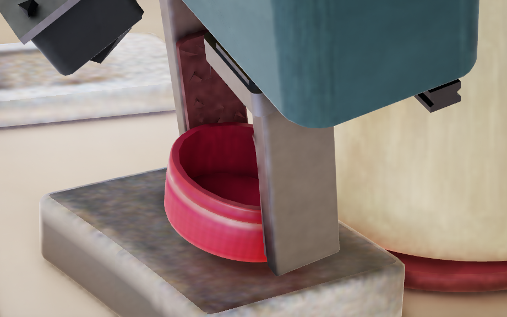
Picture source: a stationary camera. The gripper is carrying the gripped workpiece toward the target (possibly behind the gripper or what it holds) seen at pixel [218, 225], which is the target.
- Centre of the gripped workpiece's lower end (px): (237, 219)
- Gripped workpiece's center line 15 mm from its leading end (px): (248, 171)
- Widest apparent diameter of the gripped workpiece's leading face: 150 px
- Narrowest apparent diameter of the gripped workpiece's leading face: 83 px
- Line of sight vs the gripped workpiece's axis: 56.2°
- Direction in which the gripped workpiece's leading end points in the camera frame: [-0.18, 0.84, 0.52]
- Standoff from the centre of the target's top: 7.0 mm
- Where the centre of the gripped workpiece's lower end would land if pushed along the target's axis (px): (237, 244)
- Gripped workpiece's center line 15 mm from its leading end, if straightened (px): (239, 166)
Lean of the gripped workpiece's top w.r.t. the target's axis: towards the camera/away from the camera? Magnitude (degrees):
Towards, 10.4°
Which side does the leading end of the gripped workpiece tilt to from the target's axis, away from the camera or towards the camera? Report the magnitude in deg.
Away, 10.4°
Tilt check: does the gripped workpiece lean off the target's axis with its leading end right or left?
Left
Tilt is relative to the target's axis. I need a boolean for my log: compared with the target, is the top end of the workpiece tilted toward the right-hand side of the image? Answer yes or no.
yes
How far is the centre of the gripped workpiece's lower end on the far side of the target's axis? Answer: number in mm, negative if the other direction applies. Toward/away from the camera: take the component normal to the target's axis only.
-11.9
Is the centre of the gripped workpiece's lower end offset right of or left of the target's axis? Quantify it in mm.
Right, 5.1 mm
